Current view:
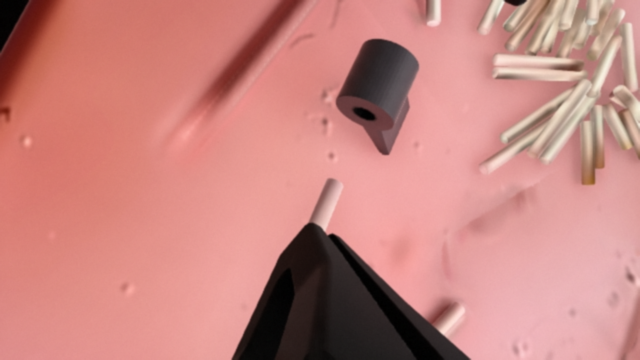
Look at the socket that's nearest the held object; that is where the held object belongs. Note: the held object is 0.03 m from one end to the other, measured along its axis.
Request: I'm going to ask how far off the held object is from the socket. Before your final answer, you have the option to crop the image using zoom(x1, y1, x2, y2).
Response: zoom(280, 30, 510, 260)
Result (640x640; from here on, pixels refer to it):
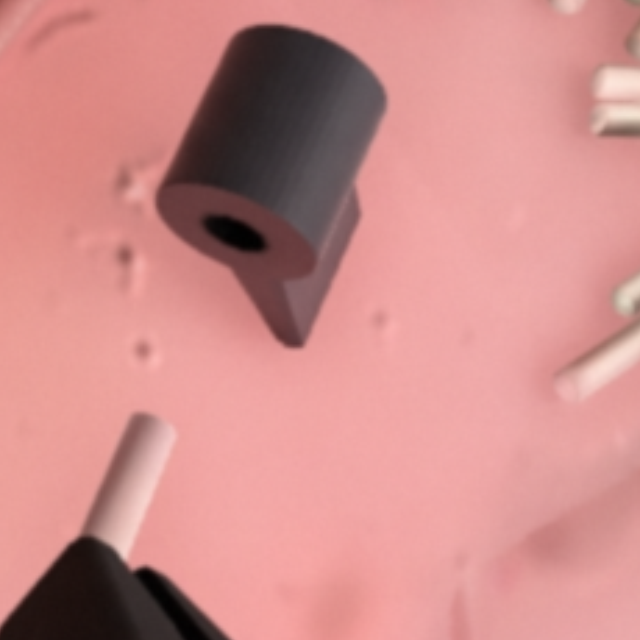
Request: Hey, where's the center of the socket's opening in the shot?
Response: [234, 233]
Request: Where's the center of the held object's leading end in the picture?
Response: [154, 421]
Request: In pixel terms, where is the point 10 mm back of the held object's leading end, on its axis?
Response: [115, 514]
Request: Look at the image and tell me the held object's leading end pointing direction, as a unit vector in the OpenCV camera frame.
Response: [0.38, -0.88, 0.28]
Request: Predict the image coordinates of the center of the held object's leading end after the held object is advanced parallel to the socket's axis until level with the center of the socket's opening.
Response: [265, 181]
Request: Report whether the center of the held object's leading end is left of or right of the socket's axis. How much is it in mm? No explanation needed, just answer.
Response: right, 1 mm
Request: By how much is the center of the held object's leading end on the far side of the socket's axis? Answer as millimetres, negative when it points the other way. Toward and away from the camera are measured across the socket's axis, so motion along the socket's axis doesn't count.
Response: -16
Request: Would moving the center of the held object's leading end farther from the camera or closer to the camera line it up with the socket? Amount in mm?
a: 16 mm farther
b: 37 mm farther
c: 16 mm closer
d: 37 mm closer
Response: a
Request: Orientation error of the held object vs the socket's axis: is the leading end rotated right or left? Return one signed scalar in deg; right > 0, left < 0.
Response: -2
